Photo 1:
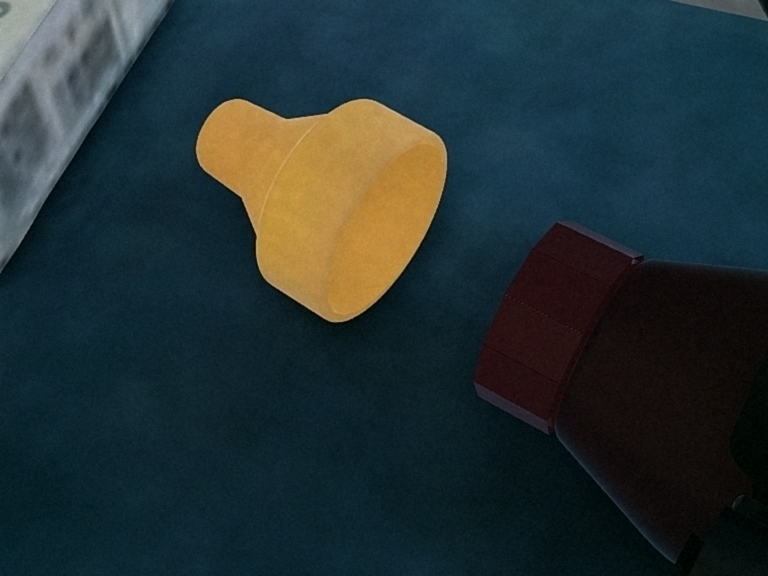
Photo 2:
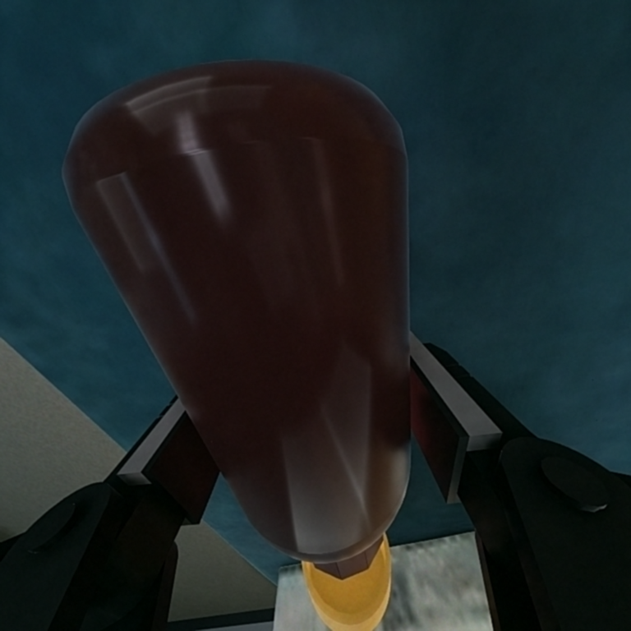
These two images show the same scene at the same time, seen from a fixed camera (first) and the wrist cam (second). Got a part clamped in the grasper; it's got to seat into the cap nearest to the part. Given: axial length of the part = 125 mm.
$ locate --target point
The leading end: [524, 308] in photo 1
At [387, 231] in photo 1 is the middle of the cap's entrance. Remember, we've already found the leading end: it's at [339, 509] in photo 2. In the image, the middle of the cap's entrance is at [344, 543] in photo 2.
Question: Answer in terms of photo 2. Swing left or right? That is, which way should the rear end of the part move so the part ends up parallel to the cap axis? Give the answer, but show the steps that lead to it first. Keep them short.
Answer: Leading end at [339, 509]
50 mm back along its center line: [318, 426]
If it were straight, that would be at [326, 422]
The difference has a component of 8.3 px left
At about 2.95 px/mm, that's 8.3 / 2.95 = 2.8 mm
Its rear end leans asin(2.8 / 50) = 3° that way, so its leading end points right
=> Right
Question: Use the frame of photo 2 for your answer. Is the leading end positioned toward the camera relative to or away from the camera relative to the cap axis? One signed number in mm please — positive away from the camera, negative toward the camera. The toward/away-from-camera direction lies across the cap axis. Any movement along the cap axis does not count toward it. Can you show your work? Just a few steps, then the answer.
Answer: Photo 2: leading end at [339, 509], cap at [344, 543]
Photo 1: leading end at [524, 308], cap at [387, 231]
Let g be the gap along the axis, d the offset away from photo 2's camera, and s the offset to the right in photo 2
s ≈ 0.1 mm
In photo 2 it looks 9.7 mm out along the axis: 0.34 g + 0.94 d = 9.7
In photo 1 it looks 29.6 mm out along the axis: 0.93 g + 0.34 d - 0.14 s = 29.6
Solving: g = 32.3 mm, d = -1.4 mm
=> -1.4
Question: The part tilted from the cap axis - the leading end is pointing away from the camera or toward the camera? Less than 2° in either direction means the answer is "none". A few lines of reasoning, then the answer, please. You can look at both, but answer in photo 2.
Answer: Leading end at [339, 509]
50 mm back along its center line: [318, 426]
If it were straight, that would be at [326, 422]
The difference has a component of 2.0 px toward the camera
At about 2.56 px/mm, that's 2.0 / 2.56 = 0.8 mm
Its rear end leans asin(0.8 / 50) = 1° that way, so its leading end points away from the camera
=> none
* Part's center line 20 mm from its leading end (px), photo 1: [620, 357]
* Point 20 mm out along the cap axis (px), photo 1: [470, 279]
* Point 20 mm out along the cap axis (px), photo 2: [340, 520]
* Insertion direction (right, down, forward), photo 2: [0.13, 0.93, 0.34]
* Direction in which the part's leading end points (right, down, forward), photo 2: [0.18, 0.92, 0.36]
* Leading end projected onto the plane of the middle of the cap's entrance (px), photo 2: [344, 548]
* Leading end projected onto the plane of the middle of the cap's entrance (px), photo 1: [386, 227]
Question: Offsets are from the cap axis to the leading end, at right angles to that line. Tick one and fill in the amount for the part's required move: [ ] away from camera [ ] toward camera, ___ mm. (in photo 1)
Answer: Away from camera, 1.4 mm
